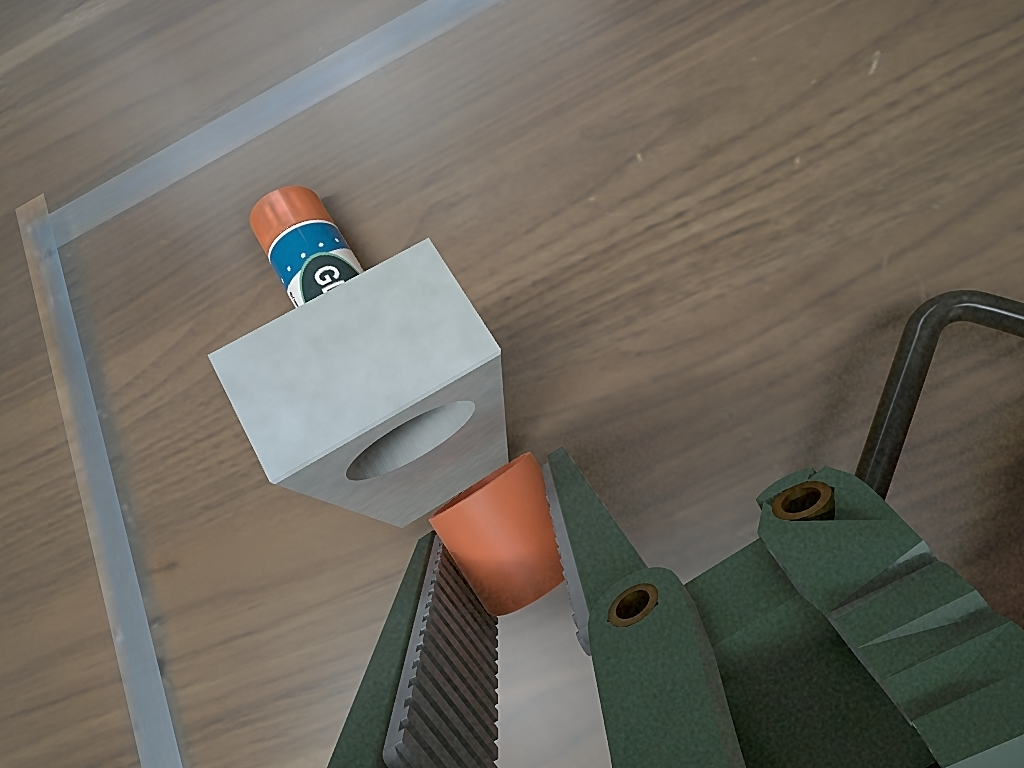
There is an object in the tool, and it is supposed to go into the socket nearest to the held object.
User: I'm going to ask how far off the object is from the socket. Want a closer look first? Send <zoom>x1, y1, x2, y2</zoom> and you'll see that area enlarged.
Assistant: <zoom>280, 310, 580, 610</zoom>
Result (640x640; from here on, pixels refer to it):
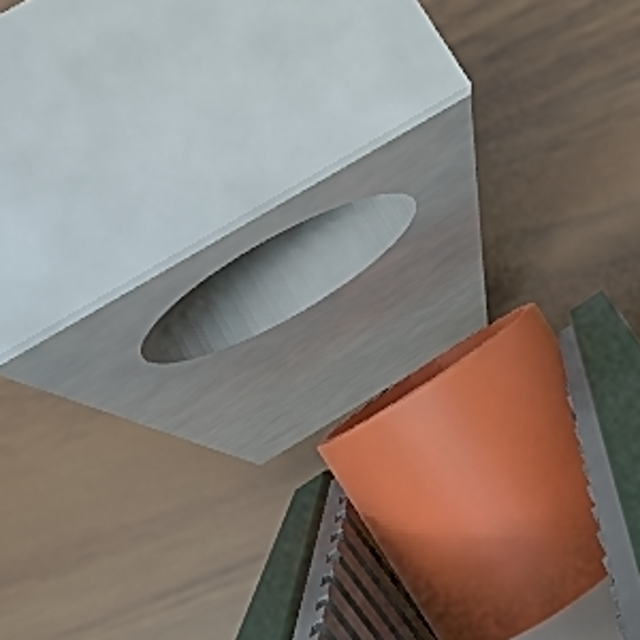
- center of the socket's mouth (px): [283, 280]
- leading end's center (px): [425, 372]
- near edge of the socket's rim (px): [256, 245]
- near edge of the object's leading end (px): [434, 377]
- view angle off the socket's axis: 75.2°
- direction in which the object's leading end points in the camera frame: [-0.54, -0.84, 0.05]
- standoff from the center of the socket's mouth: 10.9 mm
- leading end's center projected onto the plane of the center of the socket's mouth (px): [374, 285]
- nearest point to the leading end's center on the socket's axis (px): [342, 383]
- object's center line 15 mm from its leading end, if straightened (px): [499, 497]

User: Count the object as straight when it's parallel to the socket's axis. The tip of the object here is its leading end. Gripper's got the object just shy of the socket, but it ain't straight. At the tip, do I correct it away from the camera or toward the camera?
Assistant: Away

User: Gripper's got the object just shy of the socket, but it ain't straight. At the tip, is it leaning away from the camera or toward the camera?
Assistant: Toward

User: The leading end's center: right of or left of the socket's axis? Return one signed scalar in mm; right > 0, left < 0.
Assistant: +7.4

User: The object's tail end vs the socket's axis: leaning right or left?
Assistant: right

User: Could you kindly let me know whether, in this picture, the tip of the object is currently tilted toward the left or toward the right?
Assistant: The tip is tilted toward the left.

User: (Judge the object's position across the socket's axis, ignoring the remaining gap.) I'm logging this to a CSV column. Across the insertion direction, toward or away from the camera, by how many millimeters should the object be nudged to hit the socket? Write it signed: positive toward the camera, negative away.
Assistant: 21.1

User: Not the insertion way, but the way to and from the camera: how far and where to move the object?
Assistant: 21.1 mm closer to the camera
